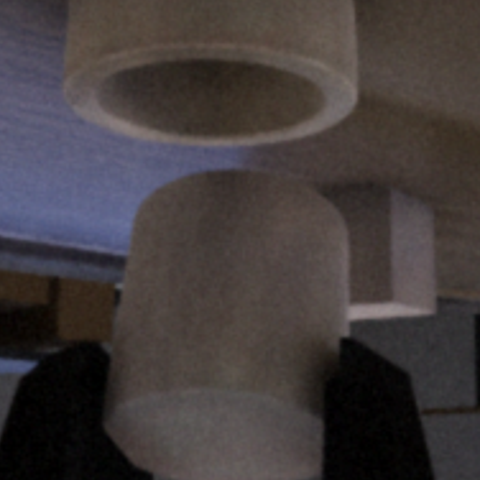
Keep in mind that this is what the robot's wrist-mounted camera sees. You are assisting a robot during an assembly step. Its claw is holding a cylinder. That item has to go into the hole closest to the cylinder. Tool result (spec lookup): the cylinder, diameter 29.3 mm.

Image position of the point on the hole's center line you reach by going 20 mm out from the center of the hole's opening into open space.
(206, 244)
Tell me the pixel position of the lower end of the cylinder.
(240, 237)
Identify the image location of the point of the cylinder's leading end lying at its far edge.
(235, 294)
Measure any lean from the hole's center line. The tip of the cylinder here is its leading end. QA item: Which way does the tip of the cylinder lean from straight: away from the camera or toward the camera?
The tip leans 24° away from the camera.
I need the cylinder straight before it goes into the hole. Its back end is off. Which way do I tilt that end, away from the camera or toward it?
Away from the camera.
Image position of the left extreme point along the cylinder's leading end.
(133, 229)
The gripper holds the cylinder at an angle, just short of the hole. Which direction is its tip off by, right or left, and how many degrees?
Right, 3 degrees
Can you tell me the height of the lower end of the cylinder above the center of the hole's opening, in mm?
19.0 mm
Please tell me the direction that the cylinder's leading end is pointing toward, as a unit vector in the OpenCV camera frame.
[0.09, -0.72, 0.69]
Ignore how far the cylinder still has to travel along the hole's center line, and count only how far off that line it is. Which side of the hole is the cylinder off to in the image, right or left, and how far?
Right, 4.6 mm
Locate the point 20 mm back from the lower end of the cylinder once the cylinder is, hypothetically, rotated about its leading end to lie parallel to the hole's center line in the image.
(237, 384)
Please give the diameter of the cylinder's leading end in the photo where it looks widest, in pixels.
215 px
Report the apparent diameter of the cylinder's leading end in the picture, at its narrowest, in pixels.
125 px
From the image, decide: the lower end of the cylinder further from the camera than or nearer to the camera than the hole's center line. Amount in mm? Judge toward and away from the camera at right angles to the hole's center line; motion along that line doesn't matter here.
0.0 mm
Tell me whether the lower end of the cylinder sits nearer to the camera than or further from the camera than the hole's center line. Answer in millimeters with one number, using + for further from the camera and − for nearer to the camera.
0.0
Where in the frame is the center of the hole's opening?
(209, 104)
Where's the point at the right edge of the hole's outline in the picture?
(325, 107)
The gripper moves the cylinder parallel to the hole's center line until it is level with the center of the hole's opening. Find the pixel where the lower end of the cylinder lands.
(241, 105)
